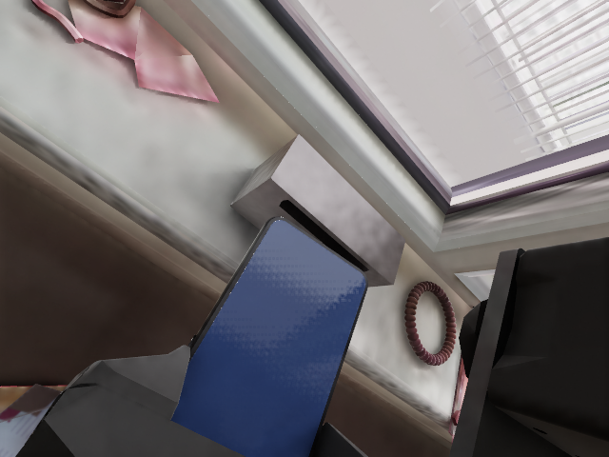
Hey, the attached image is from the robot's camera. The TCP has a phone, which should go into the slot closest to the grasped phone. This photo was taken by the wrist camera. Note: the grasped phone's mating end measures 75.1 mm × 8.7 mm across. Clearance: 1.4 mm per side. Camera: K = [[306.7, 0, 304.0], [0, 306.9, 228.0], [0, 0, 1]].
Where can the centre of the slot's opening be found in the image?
[325, 239]
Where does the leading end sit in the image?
[323, 246]
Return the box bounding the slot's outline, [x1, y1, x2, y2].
[280, 199, 366, 271]
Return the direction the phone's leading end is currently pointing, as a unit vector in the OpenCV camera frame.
[0.39, -0.76, 0.52]
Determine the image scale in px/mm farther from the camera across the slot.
0.8
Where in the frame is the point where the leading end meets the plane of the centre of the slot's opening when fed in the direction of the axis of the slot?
[328, 234]
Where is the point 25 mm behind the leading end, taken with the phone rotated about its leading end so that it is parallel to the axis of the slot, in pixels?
[307, 280]
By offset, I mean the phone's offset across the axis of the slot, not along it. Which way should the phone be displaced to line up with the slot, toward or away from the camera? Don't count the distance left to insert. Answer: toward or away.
away
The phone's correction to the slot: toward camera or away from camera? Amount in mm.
Away from camera, 6.9 mm.
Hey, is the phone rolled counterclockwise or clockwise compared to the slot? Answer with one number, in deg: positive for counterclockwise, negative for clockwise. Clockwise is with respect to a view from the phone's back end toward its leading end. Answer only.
12
